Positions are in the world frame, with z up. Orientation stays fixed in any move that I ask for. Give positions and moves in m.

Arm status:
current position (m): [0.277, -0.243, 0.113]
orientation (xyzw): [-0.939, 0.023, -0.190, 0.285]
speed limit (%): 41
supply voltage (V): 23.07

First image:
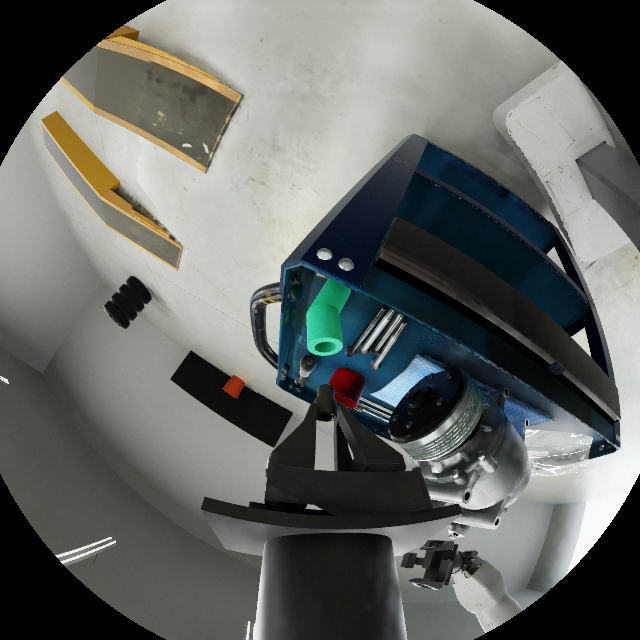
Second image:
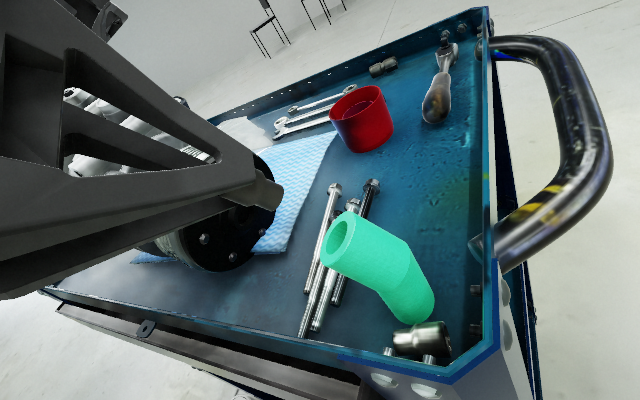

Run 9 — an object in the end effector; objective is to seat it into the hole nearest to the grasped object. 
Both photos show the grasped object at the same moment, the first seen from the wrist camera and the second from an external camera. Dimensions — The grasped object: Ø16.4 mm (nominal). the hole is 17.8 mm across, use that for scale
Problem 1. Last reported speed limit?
41%
